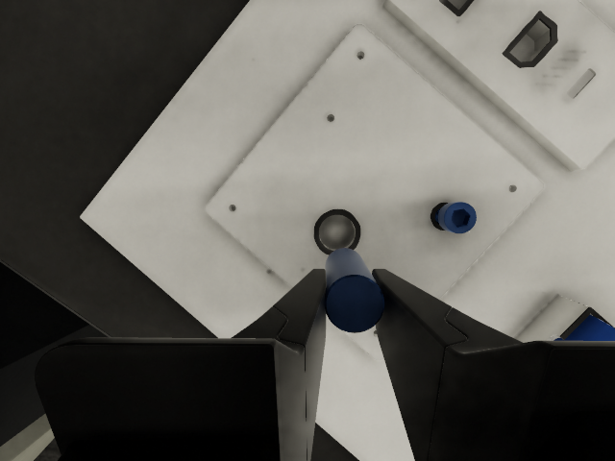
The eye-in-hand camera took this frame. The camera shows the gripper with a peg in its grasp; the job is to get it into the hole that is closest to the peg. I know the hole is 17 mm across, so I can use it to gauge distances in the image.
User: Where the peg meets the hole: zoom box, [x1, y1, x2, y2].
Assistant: [250, 180, 390, 320]
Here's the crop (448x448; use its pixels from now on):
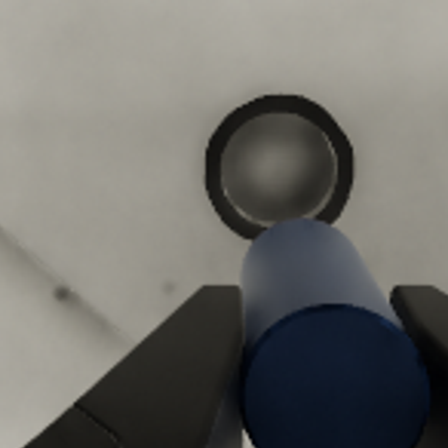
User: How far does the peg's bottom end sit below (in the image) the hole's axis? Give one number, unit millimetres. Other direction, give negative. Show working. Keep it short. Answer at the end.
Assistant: Leading end at (302, 278), hole at (278, 171)
Gap along the axis ≈ 17.9 mm
Pushed straight in, it lands at (295, 256)
Its miss has a component of 85.4 px down in the image
Scale that way ≈ 6.82 px/mm
Offset = 85.4 / 6.82 = 12.5 mm
Final answer: 12.5
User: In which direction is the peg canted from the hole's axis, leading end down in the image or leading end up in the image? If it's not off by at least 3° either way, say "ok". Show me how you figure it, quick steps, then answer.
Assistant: Leading end at (302, 278)
30 mm back along its center line: (317, 336)
If it were straight, that would be at (318, 332)
The difference has a component of 4.2 px down in the image
At about 9.7 px/mm, that's 4.2 / 9.7 = 0.4 mm
Its tail end leans asin(0.4 / 30) = 1° that way, so its leading end points up in the image
Final answer: ok
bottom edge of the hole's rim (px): (278, 230)
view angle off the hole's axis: 5°
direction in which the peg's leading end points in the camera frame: [0.06, -0.09, 0.99]
